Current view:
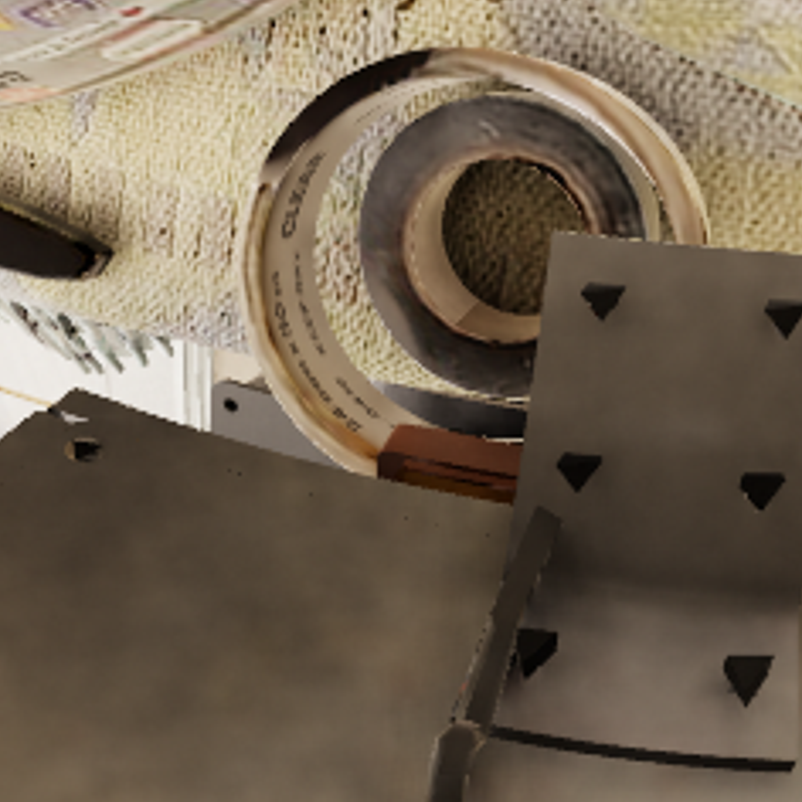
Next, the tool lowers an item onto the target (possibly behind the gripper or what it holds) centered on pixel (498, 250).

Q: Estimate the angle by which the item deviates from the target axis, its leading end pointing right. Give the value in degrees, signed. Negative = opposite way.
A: -1

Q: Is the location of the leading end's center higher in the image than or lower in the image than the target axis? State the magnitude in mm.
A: 1 mm lower

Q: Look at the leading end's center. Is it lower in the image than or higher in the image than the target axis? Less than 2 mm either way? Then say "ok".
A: ok

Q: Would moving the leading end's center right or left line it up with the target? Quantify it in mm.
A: 1 mm left
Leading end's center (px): [491, 260]
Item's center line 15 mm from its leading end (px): [475, 270]
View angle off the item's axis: 15 deg

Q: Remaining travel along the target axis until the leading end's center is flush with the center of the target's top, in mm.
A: Can't tell exactly at this size: about 0 to 13 mm. A closer look would settle it.
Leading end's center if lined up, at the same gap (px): [489, 256]
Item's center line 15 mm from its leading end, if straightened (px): [474, 274]
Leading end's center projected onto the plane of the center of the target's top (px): [500, 253]
